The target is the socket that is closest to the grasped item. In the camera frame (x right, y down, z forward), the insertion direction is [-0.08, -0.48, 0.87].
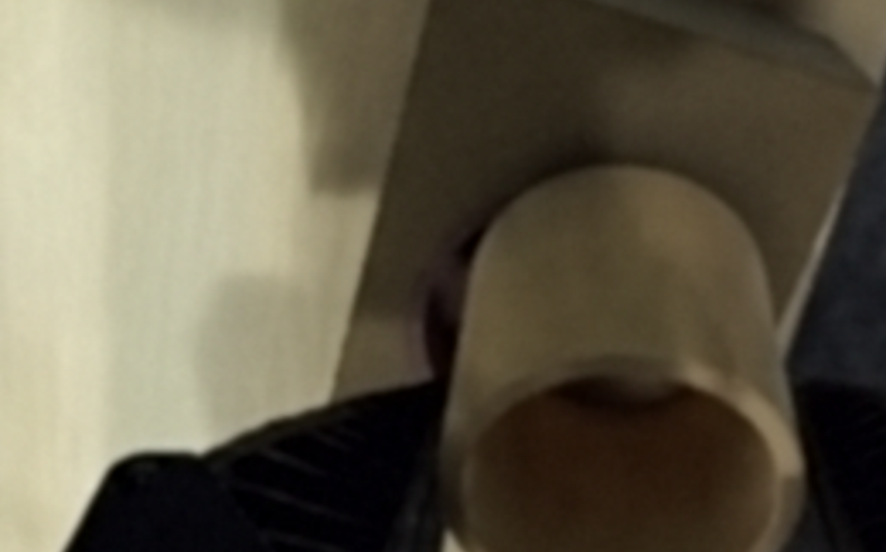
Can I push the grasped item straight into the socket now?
No. Tilt the grasped item's back end 6 degrees right and 6 degrees towards the camera, pivoting on its leading end. Move the grasped item 11.4 mm left and 10.4 mm away from the camera. Then slide it straight in.
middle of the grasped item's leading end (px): (617, 294)
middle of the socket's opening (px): (567, 334)
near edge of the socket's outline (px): (545, 204)
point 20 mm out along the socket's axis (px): (572, 386)
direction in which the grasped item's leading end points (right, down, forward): [0.00, -0.59, 0.81]
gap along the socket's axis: 4.9 mm
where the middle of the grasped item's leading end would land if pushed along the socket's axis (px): (615, 282)
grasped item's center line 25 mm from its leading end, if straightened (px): (630, 358)
